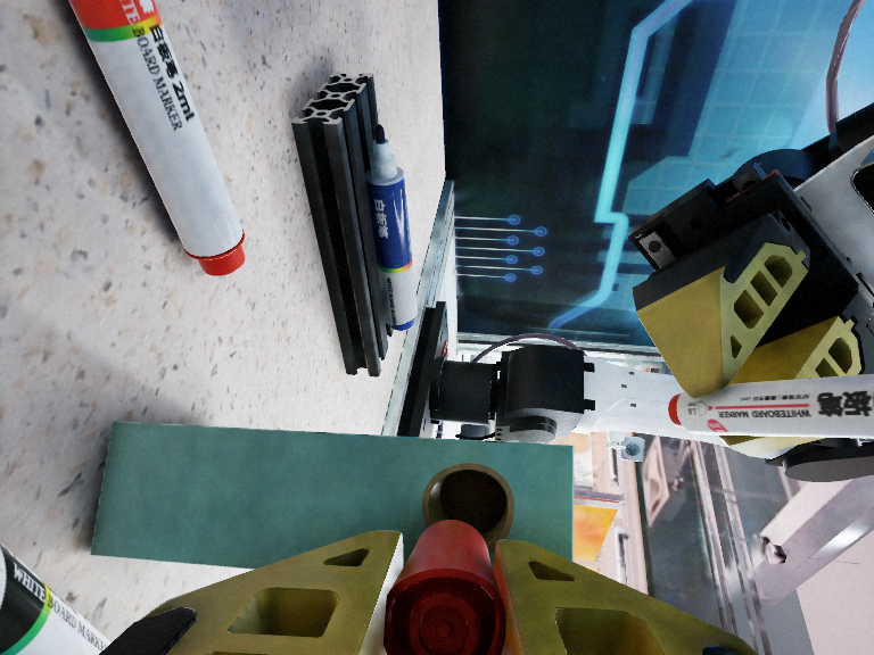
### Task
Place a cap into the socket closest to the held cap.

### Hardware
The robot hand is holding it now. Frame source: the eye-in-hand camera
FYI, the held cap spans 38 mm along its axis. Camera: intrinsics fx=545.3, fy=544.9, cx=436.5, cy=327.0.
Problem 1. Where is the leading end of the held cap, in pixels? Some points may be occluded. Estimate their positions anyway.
(451, 558)
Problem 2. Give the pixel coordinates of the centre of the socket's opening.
(468, 509)
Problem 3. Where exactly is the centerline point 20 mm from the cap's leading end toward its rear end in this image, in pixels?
(448, 590)
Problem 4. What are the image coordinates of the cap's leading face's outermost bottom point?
(451, 598)
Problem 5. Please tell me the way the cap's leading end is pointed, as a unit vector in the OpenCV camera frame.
[0.05, 0.15, 0.99]
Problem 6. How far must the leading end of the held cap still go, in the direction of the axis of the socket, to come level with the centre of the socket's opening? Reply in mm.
Unclear from nearly end-on: about 0 to 10 mm. A look from the side would settle it.
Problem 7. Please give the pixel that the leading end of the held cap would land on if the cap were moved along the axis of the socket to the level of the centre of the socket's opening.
(453, 553)
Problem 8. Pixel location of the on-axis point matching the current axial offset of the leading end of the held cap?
(466, 512)
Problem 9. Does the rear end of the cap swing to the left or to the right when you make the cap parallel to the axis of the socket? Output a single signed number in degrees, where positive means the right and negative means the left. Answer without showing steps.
-3.7
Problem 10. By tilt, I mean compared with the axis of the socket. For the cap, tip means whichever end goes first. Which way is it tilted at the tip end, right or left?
left
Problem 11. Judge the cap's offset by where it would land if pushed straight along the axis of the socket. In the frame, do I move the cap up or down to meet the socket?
up
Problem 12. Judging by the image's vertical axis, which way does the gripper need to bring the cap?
Up
